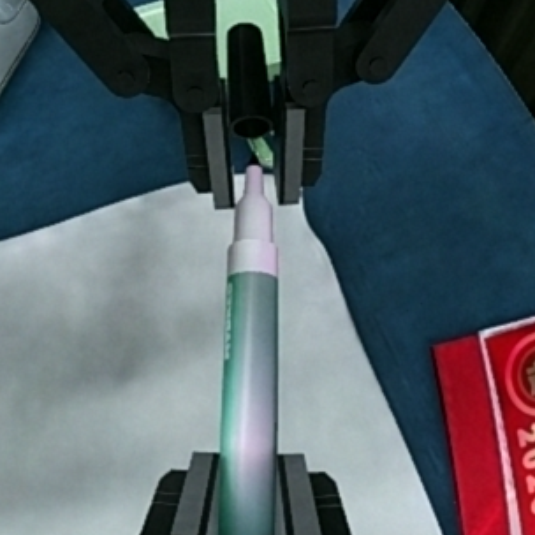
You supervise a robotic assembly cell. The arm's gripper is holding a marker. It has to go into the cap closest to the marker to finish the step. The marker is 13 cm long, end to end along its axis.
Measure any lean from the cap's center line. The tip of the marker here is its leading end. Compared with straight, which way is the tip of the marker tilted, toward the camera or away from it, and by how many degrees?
Away from the camera, 7°
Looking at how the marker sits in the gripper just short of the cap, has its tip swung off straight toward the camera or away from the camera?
Its tip has swung 7° away from the camera.
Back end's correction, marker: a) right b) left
a
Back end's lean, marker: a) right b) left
b
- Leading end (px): (254, 154)
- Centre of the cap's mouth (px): (251, 128)
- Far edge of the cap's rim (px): (252, 137)
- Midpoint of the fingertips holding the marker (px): (247, 498)
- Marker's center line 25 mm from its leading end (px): (253, 222)
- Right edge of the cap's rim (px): (269, 126)
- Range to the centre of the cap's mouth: 17.4 cm
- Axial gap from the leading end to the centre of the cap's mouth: 10.5 mm
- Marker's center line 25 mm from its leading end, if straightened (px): (259, 226)
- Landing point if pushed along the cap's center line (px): (252, 127)
